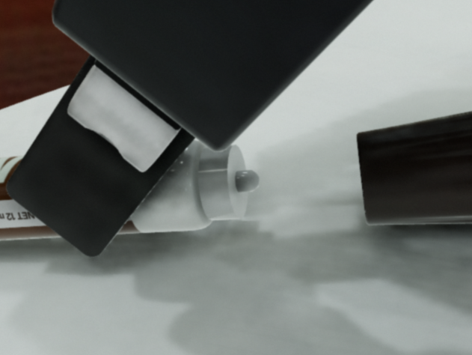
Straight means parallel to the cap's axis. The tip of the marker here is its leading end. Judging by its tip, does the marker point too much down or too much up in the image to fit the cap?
down
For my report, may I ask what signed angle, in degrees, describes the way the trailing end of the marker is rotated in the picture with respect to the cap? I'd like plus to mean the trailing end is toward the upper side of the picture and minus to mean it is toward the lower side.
+2°
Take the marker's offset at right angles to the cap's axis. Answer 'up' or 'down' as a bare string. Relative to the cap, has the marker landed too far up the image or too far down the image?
up
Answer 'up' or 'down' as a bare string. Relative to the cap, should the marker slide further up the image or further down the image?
down
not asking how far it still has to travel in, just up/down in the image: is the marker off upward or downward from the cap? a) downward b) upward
b
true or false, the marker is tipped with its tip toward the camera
true
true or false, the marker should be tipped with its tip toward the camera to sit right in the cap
false
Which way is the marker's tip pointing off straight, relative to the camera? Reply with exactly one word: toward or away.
toward
